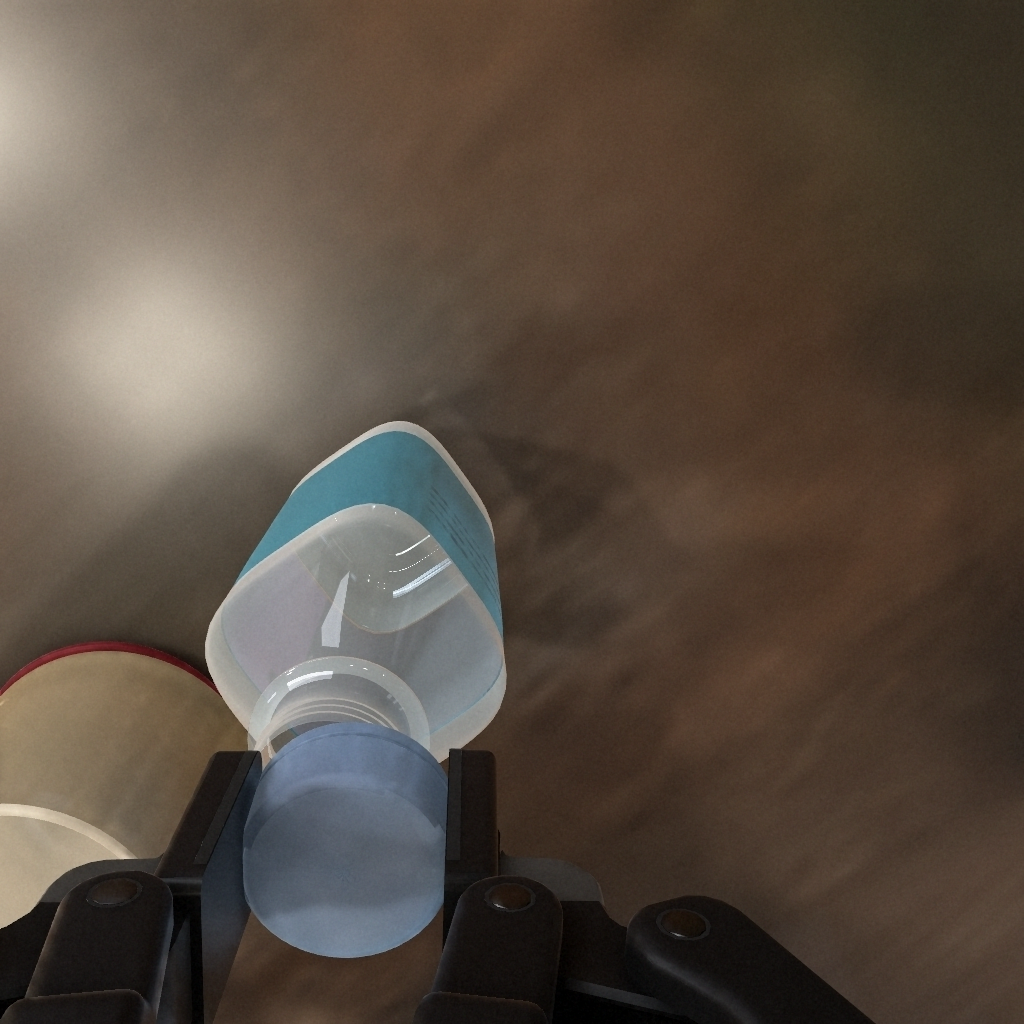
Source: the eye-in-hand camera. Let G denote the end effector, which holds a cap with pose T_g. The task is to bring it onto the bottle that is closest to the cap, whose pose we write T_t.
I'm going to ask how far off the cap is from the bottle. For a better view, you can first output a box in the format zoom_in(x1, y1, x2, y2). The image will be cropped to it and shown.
zoom_in(160, 630, 540, 1010)
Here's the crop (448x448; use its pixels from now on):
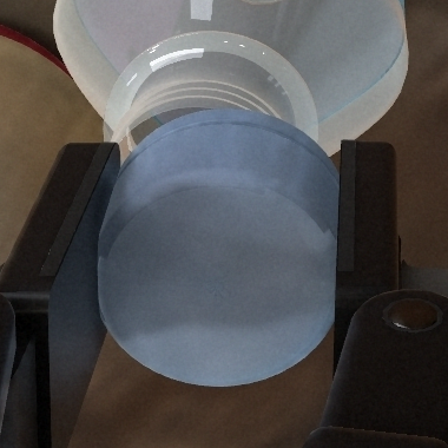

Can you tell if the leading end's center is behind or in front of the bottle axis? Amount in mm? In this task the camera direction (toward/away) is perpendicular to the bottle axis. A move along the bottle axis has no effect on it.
In front, 3 mm

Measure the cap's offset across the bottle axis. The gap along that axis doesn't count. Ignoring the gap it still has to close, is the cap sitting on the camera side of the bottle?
Yes

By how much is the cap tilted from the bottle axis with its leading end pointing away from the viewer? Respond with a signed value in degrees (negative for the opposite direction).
-1
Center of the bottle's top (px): (197, 187)
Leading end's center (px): (229, 212)
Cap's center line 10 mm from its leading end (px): (222, 257)
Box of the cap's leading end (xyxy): [110, 106, 347, 312]
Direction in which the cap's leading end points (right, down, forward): [-0.05, -0.29, 0.96]
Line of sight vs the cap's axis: 33°
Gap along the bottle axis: 9 mm
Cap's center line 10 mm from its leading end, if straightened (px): (221, 256)
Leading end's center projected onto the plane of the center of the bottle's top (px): (236, 175)
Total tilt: 1°
